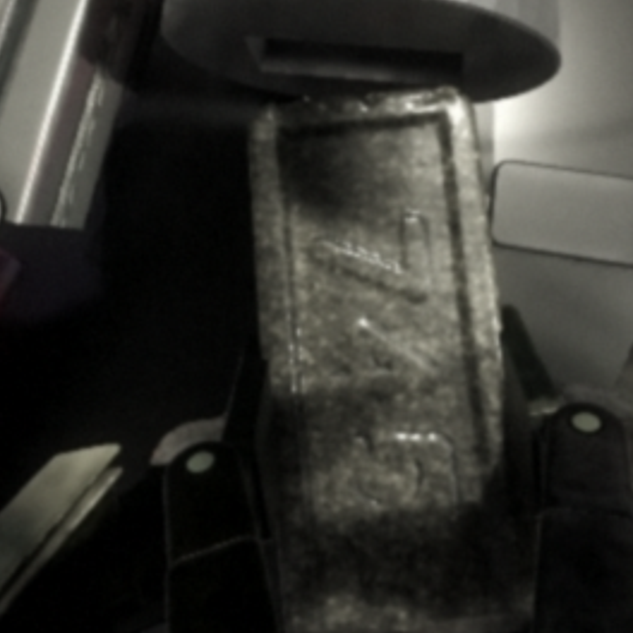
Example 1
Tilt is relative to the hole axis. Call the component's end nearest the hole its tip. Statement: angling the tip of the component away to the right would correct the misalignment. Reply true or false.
true
